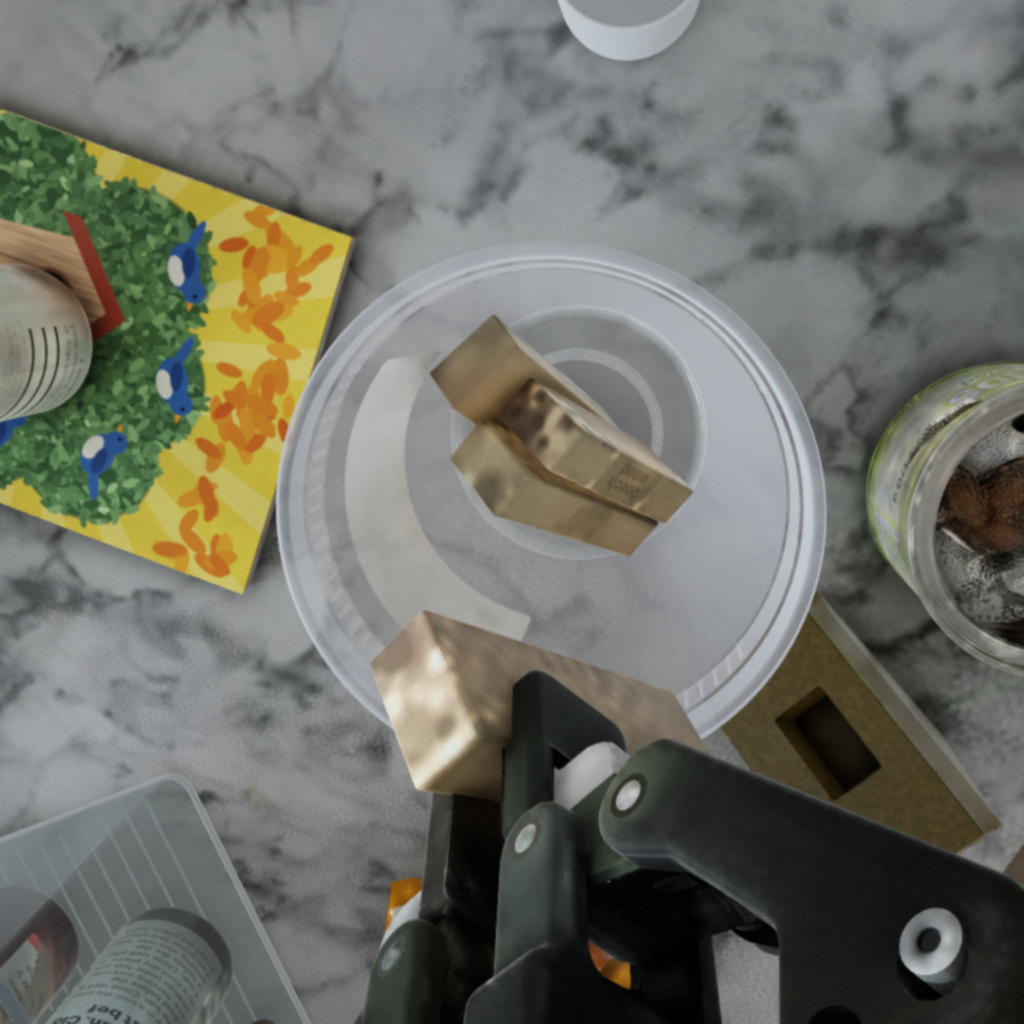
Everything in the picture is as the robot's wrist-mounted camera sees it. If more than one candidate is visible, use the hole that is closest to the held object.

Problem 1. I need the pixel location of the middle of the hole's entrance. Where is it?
(826, 742)
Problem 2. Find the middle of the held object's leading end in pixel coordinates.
(676, 760)
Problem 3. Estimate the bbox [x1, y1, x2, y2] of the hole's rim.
[773, 684, 882, 802]
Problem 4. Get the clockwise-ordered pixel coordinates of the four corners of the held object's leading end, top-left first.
(624, 731), (673, 689), (733, 791), (679, 834)
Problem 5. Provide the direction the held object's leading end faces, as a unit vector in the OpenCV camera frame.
[0.65, 0.30, 0.70]
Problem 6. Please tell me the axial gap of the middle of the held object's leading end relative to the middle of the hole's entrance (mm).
104.9 mm
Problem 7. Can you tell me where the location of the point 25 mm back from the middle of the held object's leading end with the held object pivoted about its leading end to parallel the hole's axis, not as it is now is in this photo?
(621, 763)
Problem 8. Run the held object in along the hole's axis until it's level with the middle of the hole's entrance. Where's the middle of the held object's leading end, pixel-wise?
(826, 751)
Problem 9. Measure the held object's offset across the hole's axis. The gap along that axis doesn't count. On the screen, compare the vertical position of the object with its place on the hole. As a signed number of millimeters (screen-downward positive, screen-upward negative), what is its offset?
+2.5 mm
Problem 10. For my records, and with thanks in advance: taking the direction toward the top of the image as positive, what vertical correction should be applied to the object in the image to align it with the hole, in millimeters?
+2.5 mm
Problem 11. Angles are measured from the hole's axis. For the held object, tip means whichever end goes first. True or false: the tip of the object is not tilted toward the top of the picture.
True
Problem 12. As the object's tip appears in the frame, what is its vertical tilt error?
Tip tilted down
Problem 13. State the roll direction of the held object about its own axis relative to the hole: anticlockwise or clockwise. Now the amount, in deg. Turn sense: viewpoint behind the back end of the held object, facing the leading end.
anticlockwise, 0.2°
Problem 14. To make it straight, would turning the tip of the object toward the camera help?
No
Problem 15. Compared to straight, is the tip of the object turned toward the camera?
Yes
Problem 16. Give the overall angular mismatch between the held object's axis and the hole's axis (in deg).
12.3°
